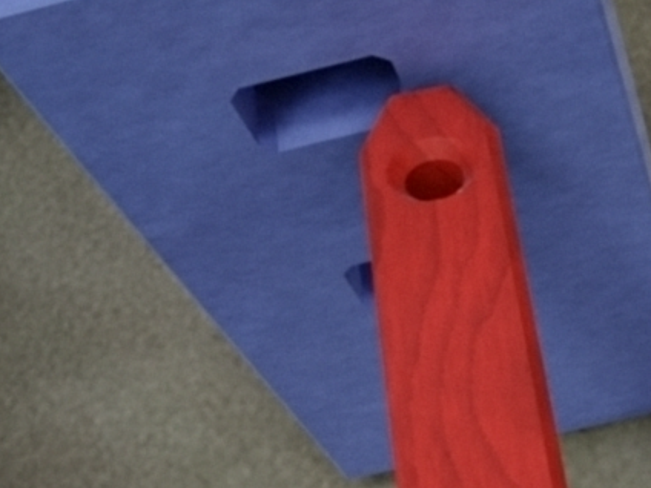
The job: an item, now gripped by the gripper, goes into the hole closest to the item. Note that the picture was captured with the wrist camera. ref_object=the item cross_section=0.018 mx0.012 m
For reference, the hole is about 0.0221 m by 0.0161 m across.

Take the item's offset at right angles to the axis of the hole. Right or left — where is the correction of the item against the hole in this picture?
Left

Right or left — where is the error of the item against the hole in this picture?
Right

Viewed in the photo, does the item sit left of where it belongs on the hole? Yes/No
No

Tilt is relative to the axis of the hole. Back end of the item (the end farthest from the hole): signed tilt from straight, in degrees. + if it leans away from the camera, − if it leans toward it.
-16.5°

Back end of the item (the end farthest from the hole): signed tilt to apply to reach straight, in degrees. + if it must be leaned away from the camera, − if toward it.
16.5°

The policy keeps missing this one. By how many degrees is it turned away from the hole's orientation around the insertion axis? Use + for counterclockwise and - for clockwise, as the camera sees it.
-7.2°

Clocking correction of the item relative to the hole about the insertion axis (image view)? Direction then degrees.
CCW 7.2 deg
